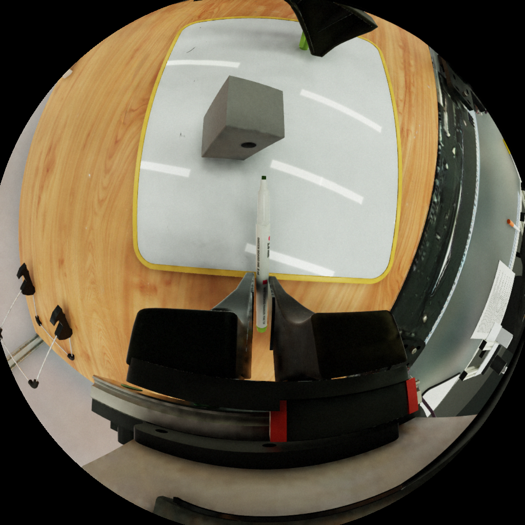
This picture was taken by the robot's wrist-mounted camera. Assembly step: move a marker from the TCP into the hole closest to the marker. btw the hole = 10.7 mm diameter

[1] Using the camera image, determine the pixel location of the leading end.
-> (263, 175)
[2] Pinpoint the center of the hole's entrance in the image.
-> (248, 145)
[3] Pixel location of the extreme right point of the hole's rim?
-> (256, 145)
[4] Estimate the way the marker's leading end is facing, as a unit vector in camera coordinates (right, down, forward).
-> [0.01, -0.91, -0.43]
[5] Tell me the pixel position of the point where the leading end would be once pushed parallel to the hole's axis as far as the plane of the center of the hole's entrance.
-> (263, 142)
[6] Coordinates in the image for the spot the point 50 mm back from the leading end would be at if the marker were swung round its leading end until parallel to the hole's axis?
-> (264, 250)
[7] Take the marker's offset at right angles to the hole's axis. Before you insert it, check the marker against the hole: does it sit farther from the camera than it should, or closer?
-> Closer
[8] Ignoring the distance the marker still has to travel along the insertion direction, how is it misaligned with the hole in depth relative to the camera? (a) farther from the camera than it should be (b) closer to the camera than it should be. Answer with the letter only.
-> b
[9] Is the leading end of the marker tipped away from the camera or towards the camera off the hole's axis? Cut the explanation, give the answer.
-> Towards
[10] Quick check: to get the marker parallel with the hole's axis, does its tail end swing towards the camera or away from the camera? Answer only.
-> Towards
